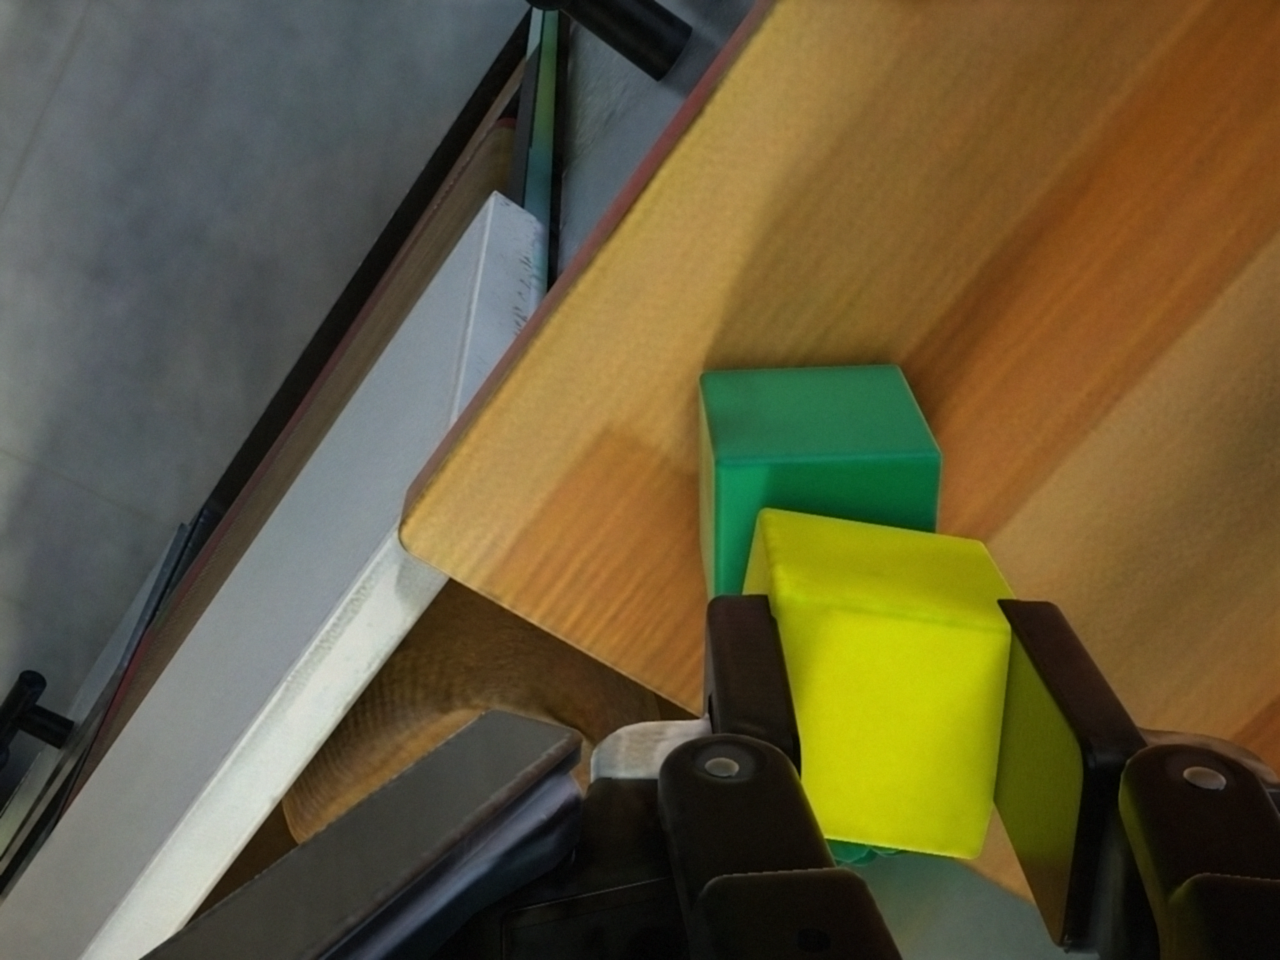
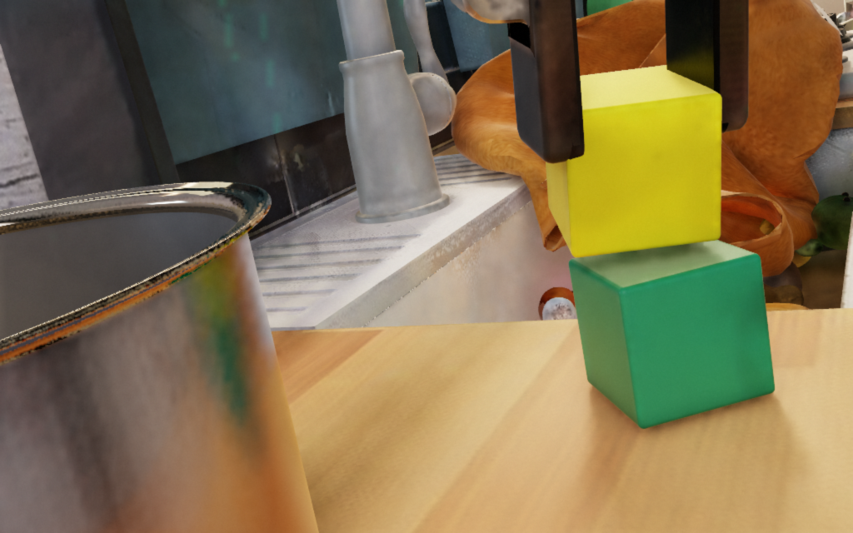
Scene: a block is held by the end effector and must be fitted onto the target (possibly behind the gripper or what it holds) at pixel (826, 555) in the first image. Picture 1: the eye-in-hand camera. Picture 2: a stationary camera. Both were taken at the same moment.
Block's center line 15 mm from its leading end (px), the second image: (626, 155)
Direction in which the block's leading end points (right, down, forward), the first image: [0.01, -0.31, 0.95]
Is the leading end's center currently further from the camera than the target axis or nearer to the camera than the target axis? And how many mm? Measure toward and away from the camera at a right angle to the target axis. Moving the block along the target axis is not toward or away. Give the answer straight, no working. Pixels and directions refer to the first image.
Further, 7 mm
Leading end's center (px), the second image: (629, 224)
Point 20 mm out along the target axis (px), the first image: (851, 641)
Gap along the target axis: 6 mm
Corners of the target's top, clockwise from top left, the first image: (716, 462), (943, 453), (927, 642), (716, 651)
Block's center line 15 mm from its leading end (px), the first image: (864, 676)
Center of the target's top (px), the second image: (658, 256)
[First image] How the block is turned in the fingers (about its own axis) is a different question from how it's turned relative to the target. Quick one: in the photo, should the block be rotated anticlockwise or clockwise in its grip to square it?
It should be rotated anticlockwise in its grip.
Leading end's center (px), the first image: (848, 625)
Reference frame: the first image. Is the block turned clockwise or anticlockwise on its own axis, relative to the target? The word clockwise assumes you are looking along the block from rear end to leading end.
Clockwise
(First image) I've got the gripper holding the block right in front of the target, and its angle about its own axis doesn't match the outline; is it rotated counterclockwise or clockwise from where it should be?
It's rotated 11° clockwise from where it should be.
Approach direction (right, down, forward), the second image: [0.19, 0.95, 0.24]
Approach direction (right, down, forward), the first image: [-0.04, -0.47, 0.88]
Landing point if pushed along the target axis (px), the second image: (633, 252)
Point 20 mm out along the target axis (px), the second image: (644, 159)
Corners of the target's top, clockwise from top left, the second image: (566, 258), (690, 228), (761, 253), (620, 289)
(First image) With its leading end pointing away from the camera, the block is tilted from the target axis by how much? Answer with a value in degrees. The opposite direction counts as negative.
10
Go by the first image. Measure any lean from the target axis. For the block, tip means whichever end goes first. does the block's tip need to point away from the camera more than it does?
no
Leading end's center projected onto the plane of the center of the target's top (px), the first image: (841, 600)
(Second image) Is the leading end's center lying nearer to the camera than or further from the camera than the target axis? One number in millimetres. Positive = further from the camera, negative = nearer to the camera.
6
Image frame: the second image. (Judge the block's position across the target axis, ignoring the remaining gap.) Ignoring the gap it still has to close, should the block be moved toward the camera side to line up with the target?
Yes
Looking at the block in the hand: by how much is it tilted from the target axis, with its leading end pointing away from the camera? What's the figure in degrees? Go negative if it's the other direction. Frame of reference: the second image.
8
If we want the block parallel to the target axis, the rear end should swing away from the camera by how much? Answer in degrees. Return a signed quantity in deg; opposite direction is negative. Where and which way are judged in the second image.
8
